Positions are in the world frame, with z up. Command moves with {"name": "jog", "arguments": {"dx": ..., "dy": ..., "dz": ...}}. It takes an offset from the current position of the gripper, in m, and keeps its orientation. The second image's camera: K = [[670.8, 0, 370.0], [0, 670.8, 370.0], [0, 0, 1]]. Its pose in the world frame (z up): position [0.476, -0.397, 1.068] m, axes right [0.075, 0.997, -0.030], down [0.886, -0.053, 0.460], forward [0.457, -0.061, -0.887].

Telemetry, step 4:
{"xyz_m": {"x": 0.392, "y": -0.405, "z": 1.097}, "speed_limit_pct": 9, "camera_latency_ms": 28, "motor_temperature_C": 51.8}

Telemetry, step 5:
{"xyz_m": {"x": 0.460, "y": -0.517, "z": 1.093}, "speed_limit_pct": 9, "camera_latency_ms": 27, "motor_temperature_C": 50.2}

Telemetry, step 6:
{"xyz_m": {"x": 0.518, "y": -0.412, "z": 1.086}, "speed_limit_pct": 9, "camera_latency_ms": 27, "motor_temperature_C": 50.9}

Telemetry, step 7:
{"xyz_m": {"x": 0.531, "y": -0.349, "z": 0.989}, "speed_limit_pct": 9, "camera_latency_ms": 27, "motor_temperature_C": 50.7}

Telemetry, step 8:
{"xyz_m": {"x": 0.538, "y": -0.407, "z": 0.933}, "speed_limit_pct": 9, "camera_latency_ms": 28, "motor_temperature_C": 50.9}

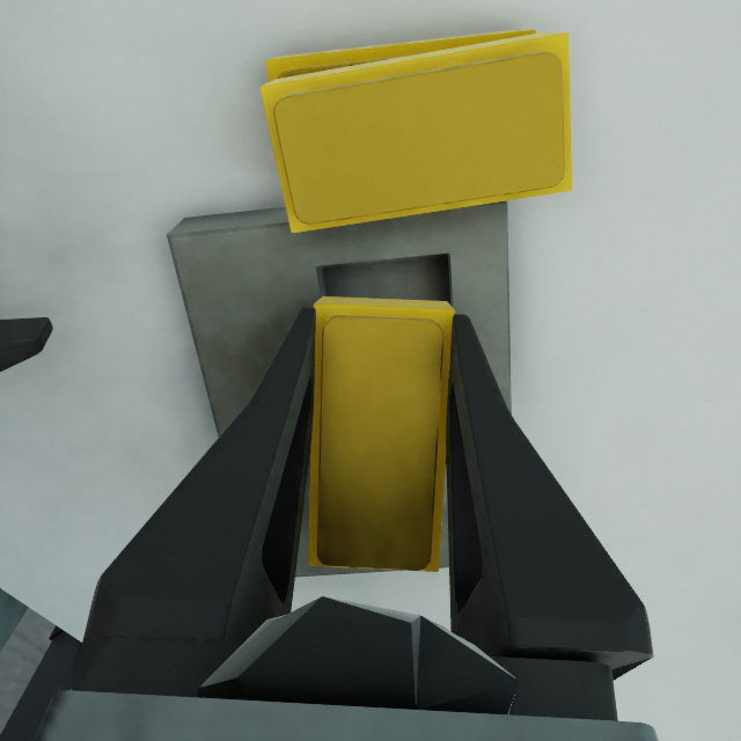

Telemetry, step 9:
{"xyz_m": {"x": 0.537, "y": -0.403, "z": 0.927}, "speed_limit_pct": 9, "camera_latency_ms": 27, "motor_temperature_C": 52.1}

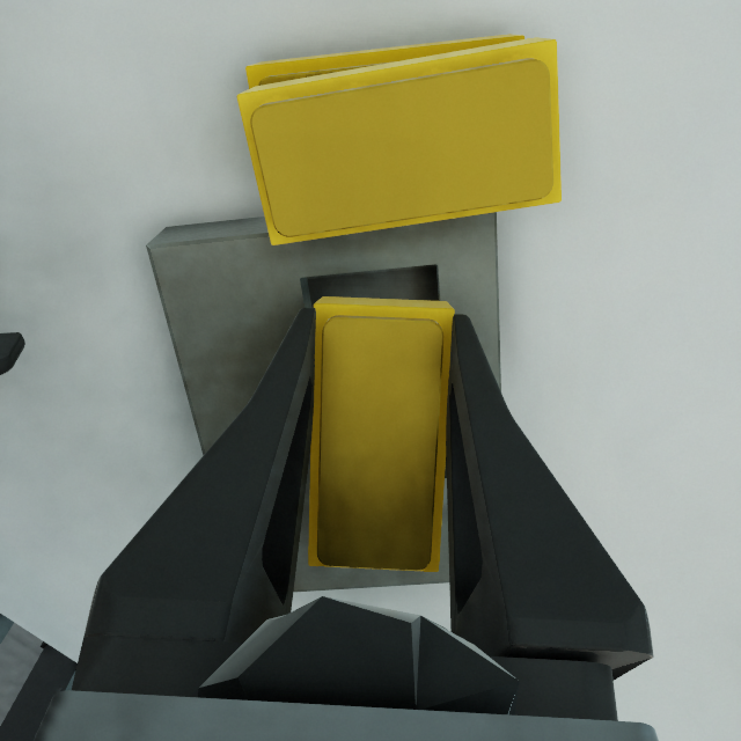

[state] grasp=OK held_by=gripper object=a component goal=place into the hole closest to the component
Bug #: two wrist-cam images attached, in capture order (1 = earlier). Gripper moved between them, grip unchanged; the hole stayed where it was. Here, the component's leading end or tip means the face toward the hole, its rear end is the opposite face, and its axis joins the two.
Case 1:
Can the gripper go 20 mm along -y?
{"name": "jog", "arguments": {"dx": 0.000, "dy": -0.020, "dz": 0.000}}

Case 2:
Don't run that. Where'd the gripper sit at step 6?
{"x": 0.518, "y": -0.412, "z": 1.086}

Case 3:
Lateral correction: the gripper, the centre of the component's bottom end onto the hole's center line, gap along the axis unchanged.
{"name": "jog", "arguments": {"dx": 0.000, "dy": 0.000, "dz": 0.000}}

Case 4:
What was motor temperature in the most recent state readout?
52.1 C
